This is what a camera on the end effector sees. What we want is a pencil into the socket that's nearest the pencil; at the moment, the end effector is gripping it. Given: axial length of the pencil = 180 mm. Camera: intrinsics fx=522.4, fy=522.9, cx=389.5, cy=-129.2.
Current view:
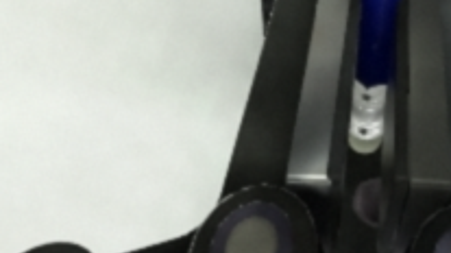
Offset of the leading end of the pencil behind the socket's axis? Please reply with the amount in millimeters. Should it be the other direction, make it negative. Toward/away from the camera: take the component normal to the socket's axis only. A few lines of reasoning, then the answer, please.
Leading end at (364, 144), socket at (380, 201)
Gap along the axis ≈ 8.9 mm
Pushed straight in, it lands at (361, 183)
Its miss has a component of 16.6 px away from the viewer
Scale that way ≈ 4.99 px/mm
Offset = 16.6 / 4.99 = 3.3 mm
Final answer: 3.3

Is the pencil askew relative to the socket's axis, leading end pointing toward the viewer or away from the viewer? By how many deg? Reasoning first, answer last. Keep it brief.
If it were straight, the pencil would be seen about 44° from end-on
It's seen about 38° from end-on
Its rear end leans 44 - 38 = 6° toward the viewer, so its leading end points away from the viewer
Final answer: away, 6°

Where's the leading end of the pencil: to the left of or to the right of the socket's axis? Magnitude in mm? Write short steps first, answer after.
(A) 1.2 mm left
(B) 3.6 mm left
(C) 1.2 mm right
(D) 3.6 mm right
Leading end at (364, 144), socket at (380, 201)
Gap along the axis ≈ 8.9 mm
Pushed straight in, it lands at (361, 183)
Its miss has a component of 20.3 px to the left
Scale that way ≈ 5.57 px/mm
Offset = 20.3 / 5.57 = 3.6 mm
Final answer: B

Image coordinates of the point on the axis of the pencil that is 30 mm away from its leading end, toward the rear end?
(378, 9)

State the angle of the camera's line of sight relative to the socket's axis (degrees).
40°

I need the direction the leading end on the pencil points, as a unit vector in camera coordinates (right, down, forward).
[-0.09, 0.91, 0.41]

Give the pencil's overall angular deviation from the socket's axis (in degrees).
6°
